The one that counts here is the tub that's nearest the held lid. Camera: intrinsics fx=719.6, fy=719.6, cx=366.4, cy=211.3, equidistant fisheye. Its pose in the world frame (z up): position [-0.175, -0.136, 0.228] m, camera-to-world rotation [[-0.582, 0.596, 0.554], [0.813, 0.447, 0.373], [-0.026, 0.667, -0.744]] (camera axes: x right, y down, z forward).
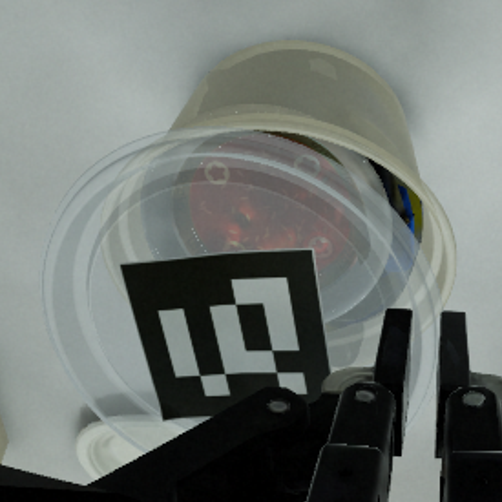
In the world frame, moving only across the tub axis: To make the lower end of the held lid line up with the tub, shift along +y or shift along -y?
+y
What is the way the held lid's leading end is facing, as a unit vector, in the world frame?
[0.23, 0.24, -0.94]
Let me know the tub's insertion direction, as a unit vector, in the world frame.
[0.00, 0.00, -1.00]
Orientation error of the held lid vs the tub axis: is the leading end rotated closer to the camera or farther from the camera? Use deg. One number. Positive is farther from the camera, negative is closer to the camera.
18
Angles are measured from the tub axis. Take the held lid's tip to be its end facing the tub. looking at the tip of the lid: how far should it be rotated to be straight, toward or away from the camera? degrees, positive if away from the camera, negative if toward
-18°
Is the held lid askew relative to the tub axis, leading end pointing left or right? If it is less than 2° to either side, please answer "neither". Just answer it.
Right
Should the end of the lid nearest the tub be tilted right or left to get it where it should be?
left
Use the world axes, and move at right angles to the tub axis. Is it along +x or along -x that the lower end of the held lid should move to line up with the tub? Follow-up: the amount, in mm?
-x, 2 mm
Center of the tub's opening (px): [274, 272]
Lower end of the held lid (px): [235, 321]
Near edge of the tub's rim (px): [302, 135]
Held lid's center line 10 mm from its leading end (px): [226, 340]
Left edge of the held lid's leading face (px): [73, 276]
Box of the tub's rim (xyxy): [107, 133, 445, 372]
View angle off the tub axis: 47°
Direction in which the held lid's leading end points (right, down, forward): [0.09, -0.39, 0.92]
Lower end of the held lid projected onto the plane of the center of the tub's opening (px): [246, 263]
